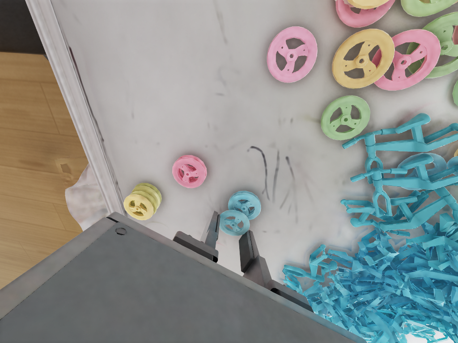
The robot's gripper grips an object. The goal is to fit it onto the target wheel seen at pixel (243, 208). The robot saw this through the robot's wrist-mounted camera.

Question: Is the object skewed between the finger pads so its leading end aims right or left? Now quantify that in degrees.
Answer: Hard to tell from this view: somewhere between 21.0 degrees left and 25.0 degrees right. I'd look again from closer, or from another side.
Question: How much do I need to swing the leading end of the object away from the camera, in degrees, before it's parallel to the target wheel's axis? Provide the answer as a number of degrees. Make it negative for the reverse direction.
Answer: 0.4
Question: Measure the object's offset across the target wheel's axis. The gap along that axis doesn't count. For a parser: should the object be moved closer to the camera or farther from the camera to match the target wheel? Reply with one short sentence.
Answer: It should be moved closer to the camera.
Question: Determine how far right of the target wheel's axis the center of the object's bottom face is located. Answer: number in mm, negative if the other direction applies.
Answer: -6.9
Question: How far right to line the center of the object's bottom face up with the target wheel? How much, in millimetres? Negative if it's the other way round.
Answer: 6.9
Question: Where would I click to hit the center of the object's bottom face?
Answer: [233, 221]
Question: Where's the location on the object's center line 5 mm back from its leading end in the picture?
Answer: [233, 225]
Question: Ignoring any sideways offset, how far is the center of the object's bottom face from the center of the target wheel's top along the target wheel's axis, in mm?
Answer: 1.4 mm
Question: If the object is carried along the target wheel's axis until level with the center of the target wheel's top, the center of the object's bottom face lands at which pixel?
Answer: [234, 220]
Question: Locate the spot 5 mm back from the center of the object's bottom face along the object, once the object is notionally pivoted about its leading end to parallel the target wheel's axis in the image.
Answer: [233, 225]
